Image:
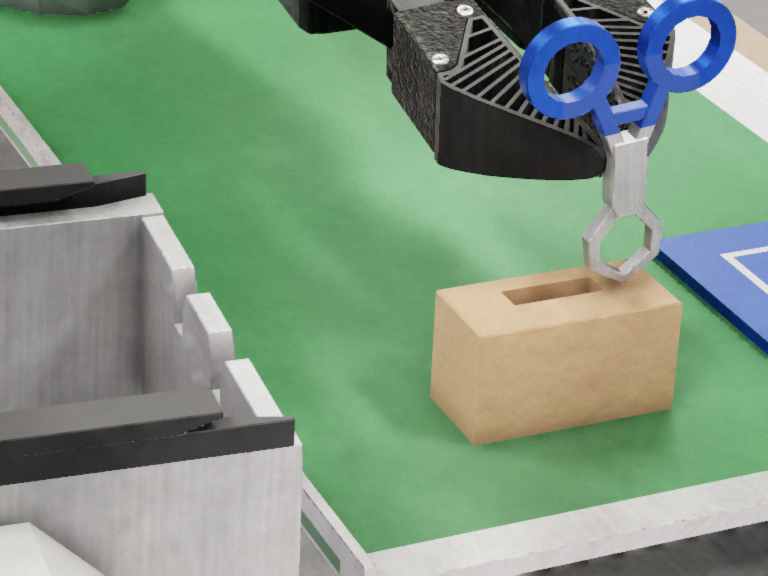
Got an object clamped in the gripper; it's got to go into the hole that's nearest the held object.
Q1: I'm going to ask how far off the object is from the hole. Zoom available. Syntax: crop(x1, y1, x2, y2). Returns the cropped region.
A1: crop(318, 0, 768, 450)
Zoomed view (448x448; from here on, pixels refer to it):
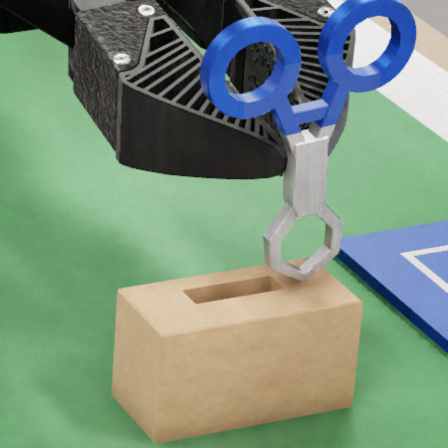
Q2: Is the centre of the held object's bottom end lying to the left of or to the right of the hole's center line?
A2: right
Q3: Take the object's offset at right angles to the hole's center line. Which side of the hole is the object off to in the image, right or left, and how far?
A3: Right, 18.3 mm
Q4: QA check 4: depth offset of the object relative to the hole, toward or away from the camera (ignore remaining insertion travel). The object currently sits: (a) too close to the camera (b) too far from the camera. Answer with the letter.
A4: b
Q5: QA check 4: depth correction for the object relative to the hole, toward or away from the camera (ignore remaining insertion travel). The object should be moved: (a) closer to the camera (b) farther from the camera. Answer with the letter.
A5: a
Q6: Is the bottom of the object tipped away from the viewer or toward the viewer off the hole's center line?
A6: away
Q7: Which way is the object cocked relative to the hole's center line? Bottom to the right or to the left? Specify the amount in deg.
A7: 3° right
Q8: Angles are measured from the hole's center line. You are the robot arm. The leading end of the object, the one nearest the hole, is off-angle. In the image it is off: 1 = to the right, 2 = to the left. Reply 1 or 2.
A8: 1
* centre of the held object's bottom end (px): (301, 278)
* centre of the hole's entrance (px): (233, 289)
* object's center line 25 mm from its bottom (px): (304, 199)
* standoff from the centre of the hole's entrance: 3.7 mm
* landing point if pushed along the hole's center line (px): (300, 290)
